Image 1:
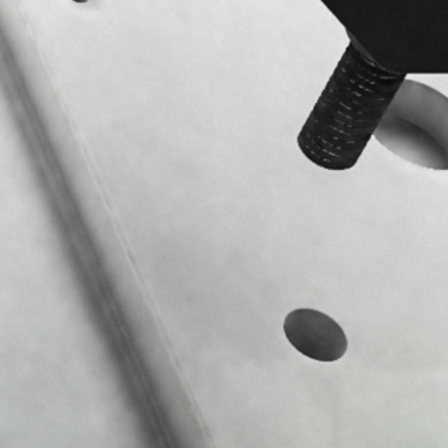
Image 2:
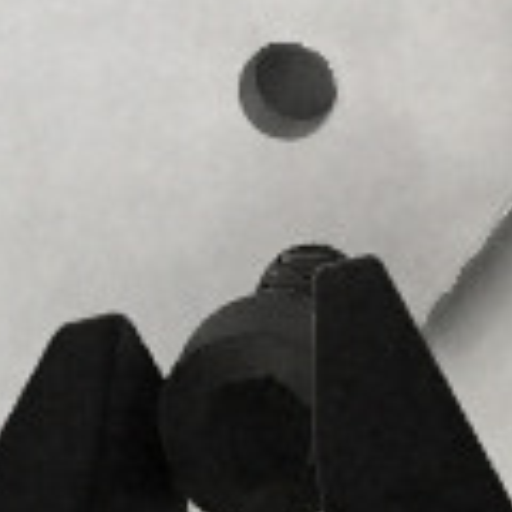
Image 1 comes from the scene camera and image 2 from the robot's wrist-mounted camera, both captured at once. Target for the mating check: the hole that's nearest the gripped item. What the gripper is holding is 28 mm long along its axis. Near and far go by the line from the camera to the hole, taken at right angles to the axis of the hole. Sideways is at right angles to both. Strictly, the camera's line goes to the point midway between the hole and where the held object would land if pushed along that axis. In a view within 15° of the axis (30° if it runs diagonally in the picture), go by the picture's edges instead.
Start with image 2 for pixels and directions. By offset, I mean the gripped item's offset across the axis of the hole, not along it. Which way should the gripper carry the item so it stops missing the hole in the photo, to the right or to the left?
It should carry it to the left.

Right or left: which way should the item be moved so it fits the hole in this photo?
left

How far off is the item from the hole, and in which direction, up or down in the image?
9.9 mm down
